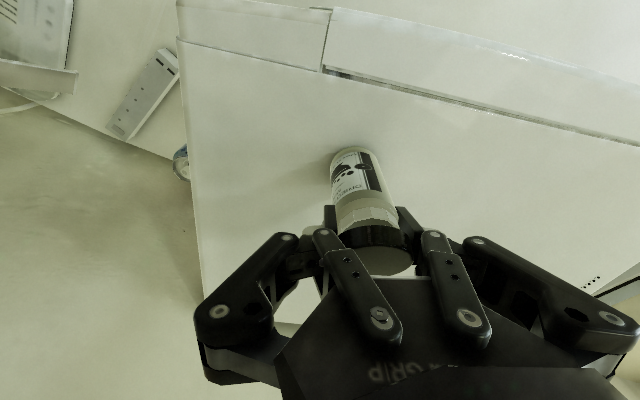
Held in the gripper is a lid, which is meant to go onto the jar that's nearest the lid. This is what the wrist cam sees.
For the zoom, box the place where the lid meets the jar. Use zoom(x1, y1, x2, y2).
zoom(310, 180, 440, 310)
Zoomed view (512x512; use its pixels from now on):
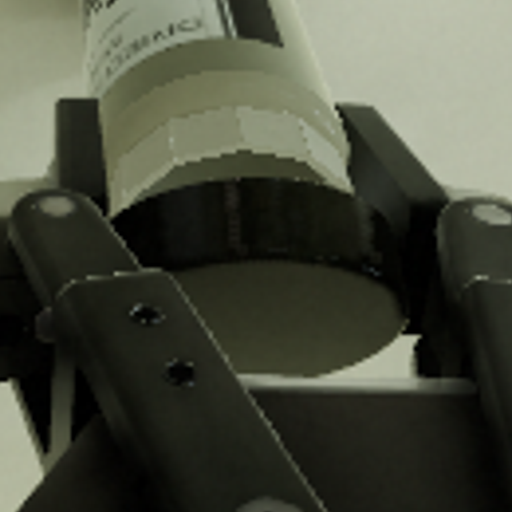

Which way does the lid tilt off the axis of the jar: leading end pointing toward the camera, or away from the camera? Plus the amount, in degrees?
toward, 14 deg

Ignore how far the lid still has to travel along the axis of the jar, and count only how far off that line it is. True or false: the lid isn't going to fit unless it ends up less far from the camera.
False

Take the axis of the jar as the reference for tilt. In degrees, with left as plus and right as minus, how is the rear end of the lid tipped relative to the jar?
+5°

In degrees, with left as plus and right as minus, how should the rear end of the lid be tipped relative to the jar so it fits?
-5°
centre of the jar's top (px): (232, 238)
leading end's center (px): (237, 256)
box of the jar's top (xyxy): [109, 144, 358, 318]
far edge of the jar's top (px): (249, 316)
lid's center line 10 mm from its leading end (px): (244, 319)
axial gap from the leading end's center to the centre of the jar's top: 6.2 mm
